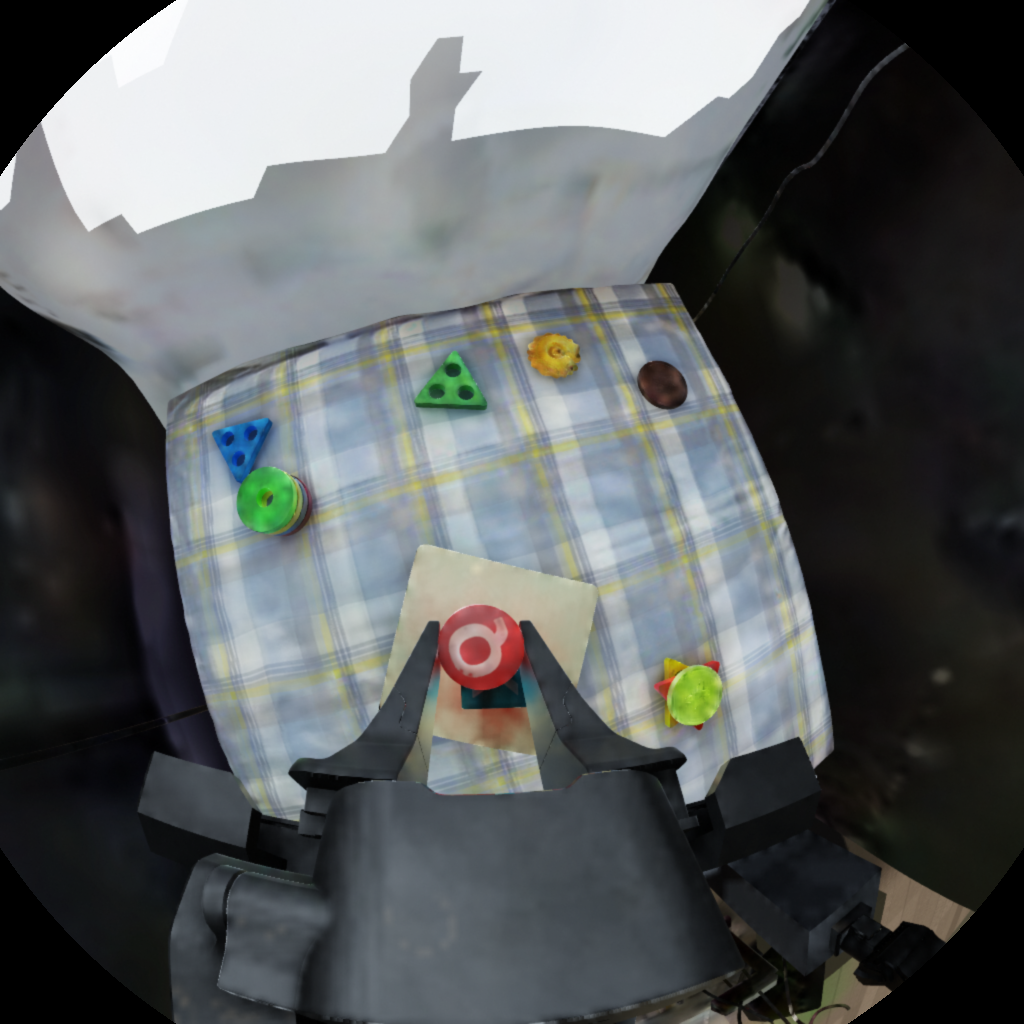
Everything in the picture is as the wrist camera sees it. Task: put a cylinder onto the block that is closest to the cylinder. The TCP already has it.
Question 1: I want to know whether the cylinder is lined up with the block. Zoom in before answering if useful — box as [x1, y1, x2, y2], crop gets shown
[340, 540, 560, 760]
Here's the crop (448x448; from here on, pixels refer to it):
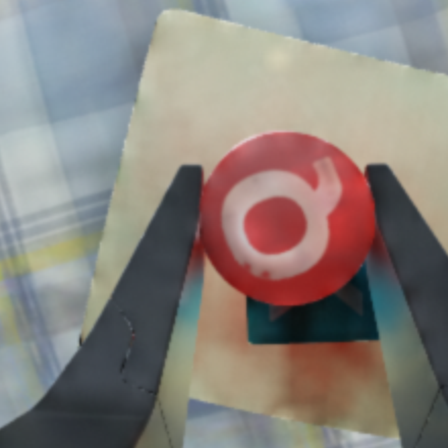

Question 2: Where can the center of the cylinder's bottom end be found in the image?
(281, 204)

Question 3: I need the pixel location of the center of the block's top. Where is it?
(315, 277)

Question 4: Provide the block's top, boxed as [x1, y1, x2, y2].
[243, 206, 386, 346]

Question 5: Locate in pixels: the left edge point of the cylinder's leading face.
(206, 203)

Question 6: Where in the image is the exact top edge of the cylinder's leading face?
(281, 130)

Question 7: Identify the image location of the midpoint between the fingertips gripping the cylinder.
(274, 181)

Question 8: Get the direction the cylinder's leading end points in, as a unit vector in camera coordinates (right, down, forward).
[-0.11, 0.21, 0.97]

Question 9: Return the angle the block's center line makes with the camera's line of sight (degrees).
12

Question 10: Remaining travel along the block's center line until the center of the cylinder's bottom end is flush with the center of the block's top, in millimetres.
Can't tell exactly when looking along the axis: about 0 to 12 mm. A side view would settle it.

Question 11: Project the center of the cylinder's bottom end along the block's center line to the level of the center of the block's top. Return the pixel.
(281, 203)

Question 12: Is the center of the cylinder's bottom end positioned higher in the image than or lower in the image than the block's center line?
higher

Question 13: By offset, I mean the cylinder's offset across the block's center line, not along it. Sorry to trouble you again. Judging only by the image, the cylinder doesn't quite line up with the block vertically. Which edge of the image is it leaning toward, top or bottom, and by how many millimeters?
Top, 16 mm
